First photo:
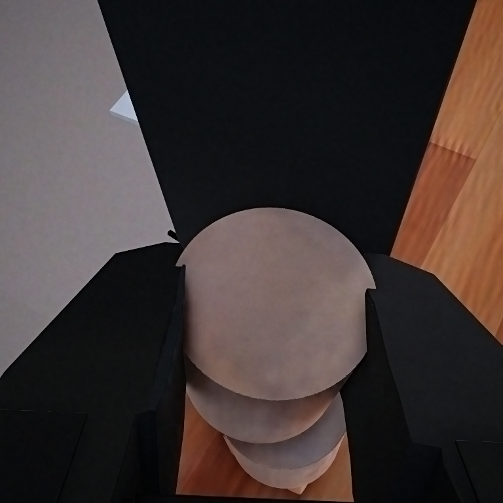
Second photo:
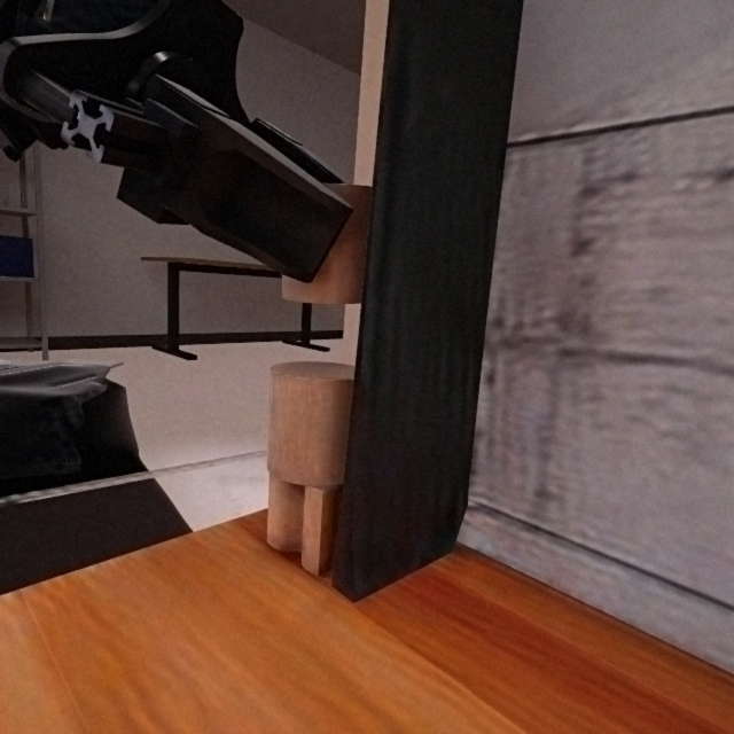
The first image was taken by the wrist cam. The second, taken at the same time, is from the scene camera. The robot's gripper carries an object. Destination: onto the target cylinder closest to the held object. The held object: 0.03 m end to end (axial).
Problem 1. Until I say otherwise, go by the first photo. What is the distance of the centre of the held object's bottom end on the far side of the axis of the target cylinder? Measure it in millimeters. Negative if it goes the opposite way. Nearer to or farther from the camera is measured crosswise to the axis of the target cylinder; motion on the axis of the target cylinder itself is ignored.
1.2
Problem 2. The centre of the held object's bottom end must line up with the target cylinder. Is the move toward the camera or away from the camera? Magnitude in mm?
toward, 1.2 mm
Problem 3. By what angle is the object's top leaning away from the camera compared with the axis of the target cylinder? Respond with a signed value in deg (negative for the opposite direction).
-2
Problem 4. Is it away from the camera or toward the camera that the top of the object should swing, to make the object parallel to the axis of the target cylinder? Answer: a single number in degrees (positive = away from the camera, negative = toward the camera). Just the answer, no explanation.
2
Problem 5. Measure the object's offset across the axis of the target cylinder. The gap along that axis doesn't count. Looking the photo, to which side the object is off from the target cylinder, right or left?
Left
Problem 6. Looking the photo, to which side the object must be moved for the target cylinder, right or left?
Right
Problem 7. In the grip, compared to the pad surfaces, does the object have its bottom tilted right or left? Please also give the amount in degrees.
0°
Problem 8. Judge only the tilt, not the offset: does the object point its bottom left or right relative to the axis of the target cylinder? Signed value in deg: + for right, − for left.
-6
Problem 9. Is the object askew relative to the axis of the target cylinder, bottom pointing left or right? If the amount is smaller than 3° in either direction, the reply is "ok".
left
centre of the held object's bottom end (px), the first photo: [260, 362]
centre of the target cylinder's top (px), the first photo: [283, 397]
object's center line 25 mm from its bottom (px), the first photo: [271, 308]
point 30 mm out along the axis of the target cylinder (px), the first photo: [282, 349]
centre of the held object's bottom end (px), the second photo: [332, 297]
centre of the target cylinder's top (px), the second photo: [321, 369]
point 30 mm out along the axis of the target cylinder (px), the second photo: [326, 264]
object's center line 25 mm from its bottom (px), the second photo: [332, 207]
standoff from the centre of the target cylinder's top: 20.8 mm
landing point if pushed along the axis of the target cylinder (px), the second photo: [328, 367]
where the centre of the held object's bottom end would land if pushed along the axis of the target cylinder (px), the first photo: [264, 393]
